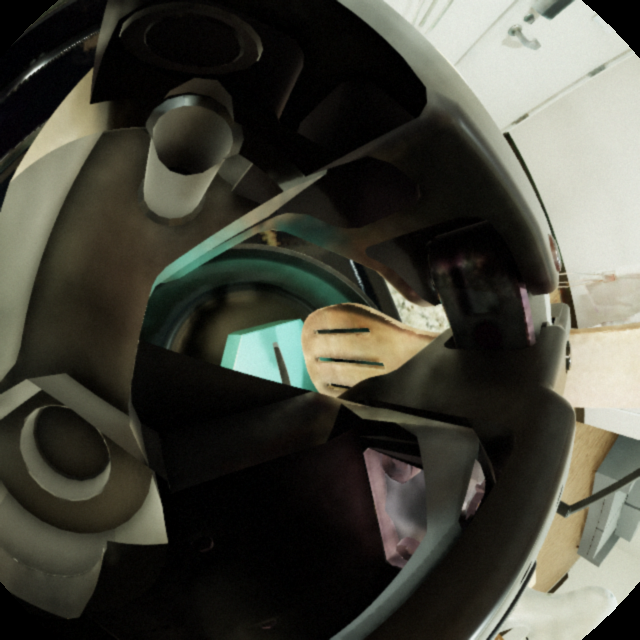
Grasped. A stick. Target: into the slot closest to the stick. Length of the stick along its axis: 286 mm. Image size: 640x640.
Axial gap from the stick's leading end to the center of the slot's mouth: 28 mm
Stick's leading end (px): x=305, y=357
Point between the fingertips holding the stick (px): x=541, y=358
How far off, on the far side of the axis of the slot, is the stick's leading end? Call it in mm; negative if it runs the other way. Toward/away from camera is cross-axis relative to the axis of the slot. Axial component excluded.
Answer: -7
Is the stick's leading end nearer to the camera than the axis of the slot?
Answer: Yes
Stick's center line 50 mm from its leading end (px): x=365, y=361
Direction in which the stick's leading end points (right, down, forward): [-0.60, 0.06, 0.80]
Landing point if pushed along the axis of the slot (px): x=282, y=354
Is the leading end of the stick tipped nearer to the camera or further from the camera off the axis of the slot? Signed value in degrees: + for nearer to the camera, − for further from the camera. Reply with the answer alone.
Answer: 0
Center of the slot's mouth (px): x=286, y=382
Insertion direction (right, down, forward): [-0.60, 0.04, 0.80]
